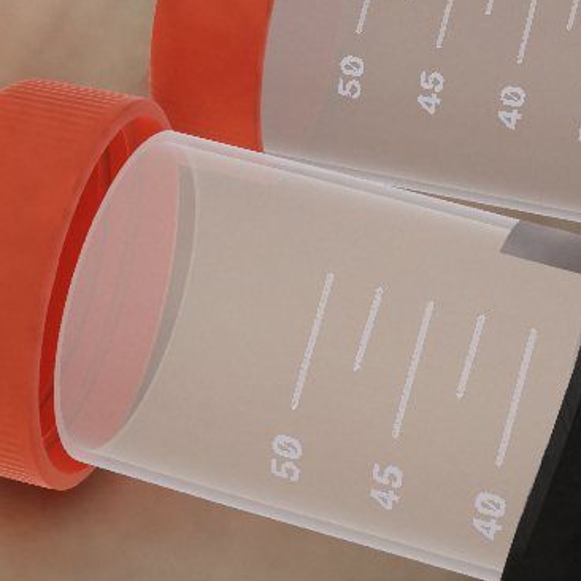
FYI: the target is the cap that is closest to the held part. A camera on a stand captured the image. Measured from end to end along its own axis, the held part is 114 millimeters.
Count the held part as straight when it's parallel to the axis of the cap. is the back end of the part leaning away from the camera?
no
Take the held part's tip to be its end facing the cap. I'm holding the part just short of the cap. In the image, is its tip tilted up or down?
Up
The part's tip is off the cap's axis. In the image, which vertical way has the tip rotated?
Up
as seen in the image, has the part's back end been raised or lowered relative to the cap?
it's been lowered.
